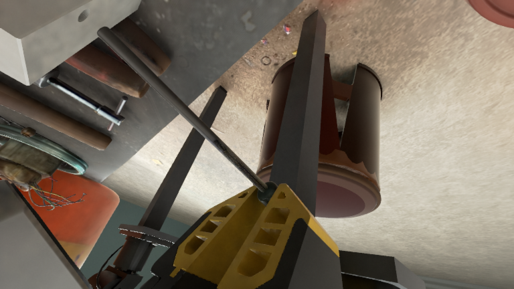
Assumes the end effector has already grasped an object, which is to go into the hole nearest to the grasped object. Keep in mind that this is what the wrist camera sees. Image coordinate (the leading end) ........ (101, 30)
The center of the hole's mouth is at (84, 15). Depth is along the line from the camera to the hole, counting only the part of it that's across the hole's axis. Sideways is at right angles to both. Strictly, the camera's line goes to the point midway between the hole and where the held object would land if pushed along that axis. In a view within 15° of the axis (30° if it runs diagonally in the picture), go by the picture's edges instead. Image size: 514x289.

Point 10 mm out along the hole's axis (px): (111, 38)
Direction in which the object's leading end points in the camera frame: [-0.59, -0.69, -0.42]
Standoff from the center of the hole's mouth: 7.2 mm
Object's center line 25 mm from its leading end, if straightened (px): (161, 78)
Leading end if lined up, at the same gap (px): (104, 32)
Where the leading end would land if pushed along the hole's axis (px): (79, 12)
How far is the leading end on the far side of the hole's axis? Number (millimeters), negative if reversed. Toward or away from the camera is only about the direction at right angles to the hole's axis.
-4.0
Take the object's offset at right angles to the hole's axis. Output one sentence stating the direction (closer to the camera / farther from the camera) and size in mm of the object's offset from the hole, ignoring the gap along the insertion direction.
The object is 4.0 mm closer to the camera.
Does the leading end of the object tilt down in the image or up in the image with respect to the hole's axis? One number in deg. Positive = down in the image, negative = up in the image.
-8.4
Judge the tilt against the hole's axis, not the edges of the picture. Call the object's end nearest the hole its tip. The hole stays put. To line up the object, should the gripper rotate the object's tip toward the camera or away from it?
Rotate the tip 6.1° toward the camera.
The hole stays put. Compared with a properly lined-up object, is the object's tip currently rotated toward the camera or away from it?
The tip is rotated 6.1° away from the camera.
